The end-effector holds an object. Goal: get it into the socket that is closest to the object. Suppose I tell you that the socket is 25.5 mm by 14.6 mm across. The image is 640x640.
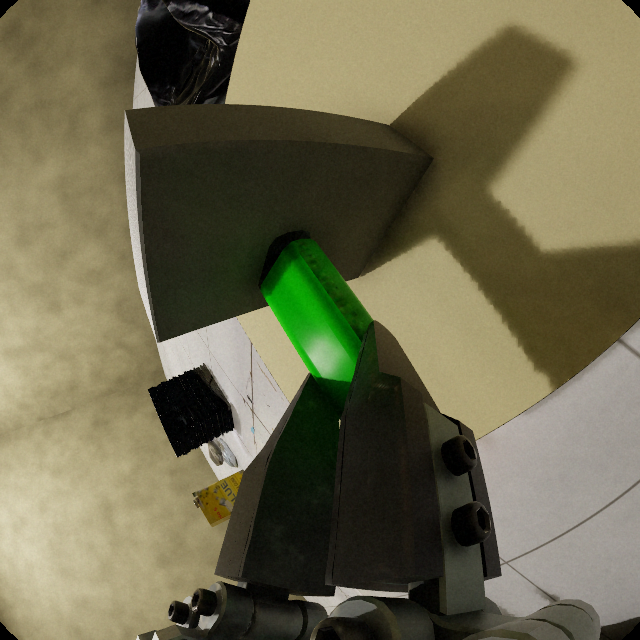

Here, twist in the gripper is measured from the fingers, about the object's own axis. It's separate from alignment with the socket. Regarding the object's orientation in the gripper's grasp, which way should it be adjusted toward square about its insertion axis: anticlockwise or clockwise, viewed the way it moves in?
Clockwise

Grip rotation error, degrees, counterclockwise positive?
+11°

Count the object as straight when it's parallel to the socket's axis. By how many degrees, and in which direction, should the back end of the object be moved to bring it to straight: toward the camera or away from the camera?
3°, toward the camera

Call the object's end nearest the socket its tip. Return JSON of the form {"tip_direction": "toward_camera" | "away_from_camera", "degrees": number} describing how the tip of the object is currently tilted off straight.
{"tip_direction": "toward_camera", "degrees": 3}

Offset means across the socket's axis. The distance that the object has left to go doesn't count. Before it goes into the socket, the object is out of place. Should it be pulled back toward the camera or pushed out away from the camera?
Pushed out

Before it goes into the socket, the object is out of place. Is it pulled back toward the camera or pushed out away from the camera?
Pulled back

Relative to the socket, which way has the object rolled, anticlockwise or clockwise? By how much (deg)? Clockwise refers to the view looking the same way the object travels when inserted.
13 degrees clockwise

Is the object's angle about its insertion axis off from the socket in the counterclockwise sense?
No.

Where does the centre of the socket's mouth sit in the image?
[283, 262]

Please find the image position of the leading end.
[286, 266]

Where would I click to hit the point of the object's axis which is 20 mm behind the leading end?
[322, 320]

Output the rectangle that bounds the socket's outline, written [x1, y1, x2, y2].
[258, 230, 310, 289]

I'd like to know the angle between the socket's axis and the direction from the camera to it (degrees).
58

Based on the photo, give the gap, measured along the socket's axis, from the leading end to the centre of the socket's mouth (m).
0.003

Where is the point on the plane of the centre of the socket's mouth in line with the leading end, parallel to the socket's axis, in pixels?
[281, 259]

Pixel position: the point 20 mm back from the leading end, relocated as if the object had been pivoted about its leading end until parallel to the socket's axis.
[323, 318]

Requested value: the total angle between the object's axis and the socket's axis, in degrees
3
